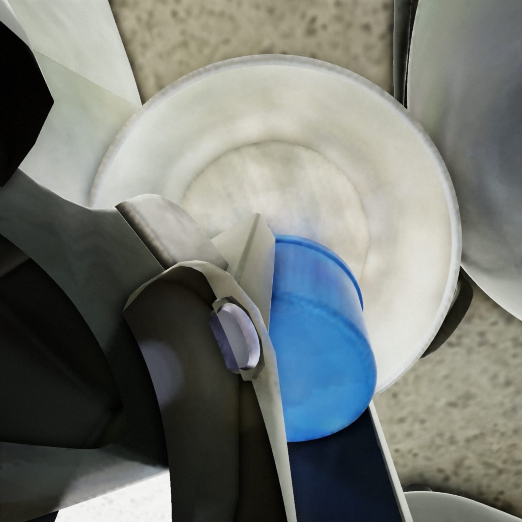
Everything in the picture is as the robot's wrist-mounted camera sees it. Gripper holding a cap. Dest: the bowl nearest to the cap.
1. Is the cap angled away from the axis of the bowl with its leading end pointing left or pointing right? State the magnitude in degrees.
4° right
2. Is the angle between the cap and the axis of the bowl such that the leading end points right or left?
right
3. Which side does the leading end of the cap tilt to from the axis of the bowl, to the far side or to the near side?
near side
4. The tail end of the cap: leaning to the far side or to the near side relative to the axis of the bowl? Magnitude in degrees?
14° to the far side
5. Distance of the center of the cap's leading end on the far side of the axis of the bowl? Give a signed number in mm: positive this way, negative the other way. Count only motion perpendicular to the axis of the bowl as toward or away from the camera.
9.5
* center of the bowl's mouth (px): (266, 264)
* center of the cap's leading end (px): (281, 304)
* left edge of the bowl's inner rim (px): (89, 257)
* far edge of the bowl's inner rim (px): (260, 422)
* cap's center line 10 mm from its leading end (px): (278, 327)
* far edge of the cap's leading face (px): (279, 362)
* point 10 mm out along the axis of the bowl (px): (264, 272)
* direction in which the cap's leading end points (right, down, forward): [0.14, -0.43, 0.89]
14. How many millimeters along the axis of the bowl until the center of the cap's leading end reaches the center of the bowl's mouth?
Unclear when looking along the axis: roughly 3 to 14 mm. A look from the side would settle it.
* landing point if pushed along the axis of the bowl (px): (281, 295)
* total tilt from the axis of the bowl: 15°
